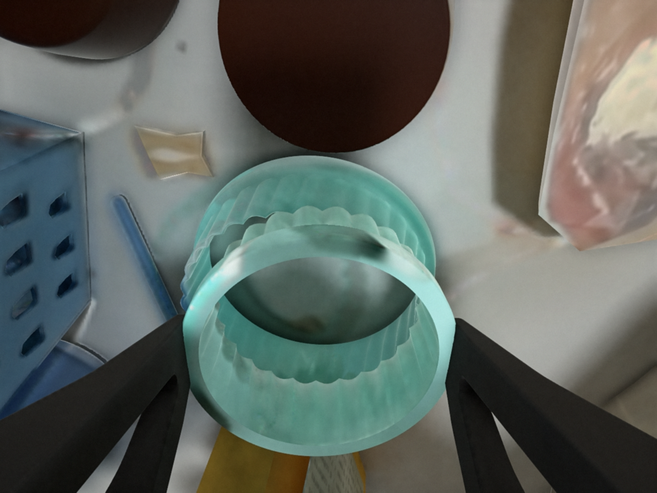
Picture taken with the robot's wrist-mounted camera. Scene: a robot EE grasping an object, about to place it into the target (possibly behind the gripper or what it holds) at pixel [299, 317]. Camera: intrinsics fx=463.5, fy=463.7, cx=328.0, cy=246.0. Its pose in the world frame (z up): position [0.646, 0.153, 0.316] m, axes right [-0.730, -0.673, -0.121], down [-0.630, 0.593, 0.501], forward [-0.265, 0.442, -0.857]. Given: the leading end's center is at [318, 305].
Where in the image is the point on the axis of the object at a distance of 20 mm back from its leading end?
[319, 351]
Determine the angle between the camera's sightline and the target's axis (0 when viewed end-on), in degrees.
40°
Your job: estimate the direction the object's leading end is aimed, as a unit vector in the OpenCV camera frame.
[-0.03, -0.47, 0.88]
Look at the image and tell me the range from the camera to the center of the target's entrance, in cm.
15.6 cm
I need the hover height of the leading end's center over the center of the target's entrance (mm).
12.4 mm
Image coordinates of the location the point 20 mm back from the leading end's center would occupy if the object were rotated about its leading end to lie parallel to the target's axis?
[307, 353]
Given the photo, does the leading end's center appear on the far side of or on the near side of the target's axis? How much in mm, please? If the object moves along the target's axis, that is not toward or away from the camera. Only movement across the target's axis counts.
Near side, 16.8 mm
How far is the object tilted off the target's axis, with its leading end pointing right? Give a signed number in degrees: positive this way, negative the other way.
-8
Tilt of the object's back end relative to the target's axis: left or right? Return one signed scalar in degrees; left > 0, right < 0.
-8
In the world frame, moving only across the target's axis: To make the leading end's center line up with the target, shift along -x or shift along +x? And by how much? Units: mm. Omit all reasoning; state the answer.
-x, 4.2 mm
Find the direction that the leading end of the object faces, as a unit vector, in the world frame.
[0.08, 0.13, -0.99]
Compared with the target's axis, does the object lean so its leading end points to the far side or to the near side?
Far side
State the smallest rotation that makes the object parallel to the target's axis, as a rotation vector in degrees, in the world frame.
[-8, 5, 0]
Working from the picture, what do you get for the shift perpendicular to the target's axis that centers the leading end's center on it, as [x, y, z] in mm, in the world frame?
[-4.2, 16.9, 0.0]
